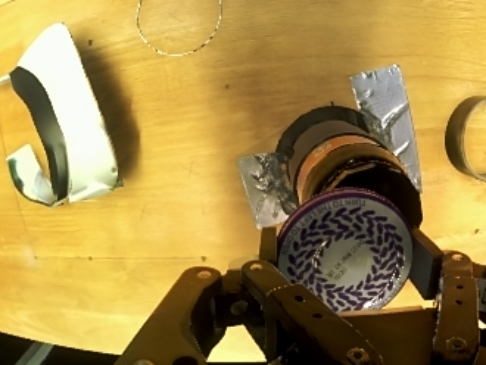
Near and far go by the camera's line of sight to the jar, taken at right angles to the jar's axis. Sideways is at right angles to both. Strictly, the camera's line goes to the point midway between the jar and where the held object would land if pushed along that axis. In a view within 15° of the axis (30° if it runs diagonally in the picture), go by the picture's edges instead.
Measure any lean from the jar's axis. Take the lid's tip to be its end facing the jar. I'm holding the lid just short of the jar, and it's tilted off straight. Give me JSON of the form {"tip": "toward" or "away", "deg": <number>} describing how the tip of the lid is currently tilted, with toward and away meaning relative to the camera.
{"tip": "away", "deg": 3}
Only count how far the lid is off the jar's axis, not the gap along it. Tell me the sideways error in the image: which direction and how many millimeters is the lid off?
Left, 20.2 mm
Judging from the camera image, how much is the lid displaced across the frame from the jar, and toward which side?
20.2 mm toward the left
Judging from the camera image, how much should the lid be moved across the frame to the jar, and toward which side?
20.2 mm toward the right
